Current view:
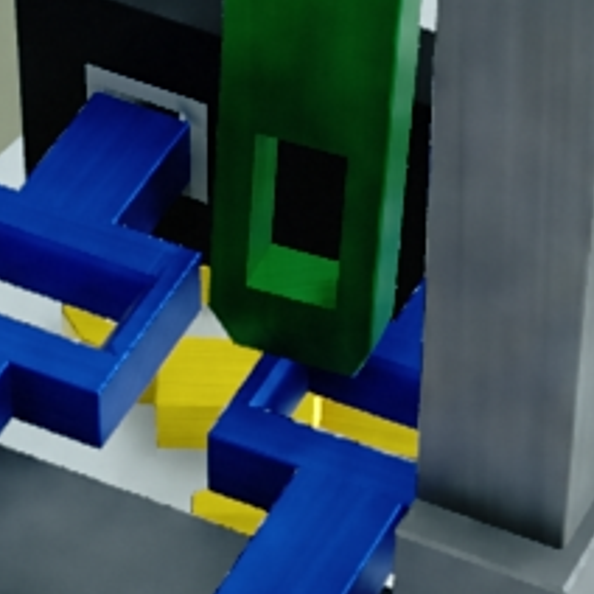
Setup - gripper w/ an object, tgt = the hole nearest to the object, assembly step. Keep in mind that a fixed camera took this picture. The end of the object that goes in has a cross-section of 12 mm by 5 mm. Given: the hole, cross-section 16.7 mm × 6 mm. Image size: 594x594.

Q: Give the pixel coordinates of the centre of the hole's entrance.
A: [398, 410]

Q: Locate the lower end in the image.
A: [297, 354]

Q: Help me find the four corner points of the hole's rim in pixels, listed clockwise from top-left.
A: [304, 337], [536, 418], [495, 485], [260, 402]

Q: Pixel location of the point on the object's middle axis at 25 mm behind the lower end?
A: [318, 63]

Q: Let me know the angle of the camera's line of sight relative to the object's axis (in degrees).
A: 50°

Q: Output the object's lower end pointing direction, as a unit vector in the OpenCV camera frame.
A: [-0.09, 0.73, 0.68]

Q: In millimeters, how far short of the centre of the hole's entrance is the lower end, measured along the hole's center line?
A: 1.7 mm

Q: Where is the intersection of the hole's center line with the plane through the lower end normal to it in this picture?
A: [399, 392]

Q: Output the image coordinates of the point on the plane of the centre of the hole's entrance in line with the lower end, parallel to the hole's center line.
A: [296, 372]

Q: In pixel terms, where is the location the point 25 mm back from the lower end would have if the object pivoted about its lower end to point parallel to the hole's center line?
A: [300, 84]

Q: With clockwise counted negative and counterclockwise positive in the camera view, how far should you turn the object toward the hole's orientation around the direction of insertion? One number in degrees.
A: -6°

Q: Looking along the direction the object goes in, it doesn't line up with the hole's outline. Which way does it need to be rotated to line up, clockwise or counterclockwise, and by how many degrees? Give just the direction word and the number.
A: clockwise 6

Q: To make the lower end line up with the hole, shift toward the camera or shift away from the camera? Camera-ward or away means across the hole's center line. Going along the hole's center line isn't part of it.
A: toward

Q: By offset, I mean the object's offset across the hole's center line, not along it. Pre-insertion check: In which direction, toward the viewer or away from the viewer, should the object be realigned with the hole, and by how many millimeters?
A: Toward the viewer, 3.5 mm

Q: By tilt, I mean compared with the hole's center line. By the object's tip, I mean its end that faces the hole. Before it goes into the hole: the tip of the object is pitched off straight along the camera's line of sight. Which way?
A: Toward the lens

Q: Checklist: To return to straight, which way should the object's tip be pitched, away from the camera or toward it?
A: The tip should be pitched 5° away from the camera.

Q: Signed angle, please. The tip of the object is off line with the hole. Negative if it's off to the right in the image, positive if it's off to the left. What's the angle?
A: 3°

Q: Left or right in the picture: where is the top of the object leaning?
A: Right

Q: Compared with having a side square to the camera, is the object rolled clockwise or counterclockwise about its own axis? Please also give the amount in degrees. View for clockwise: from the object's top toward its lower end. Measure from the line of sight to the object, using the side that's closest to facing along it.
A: clockwise, 17°

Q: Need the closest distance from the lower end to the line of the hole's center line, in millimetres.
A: 7.9 mm
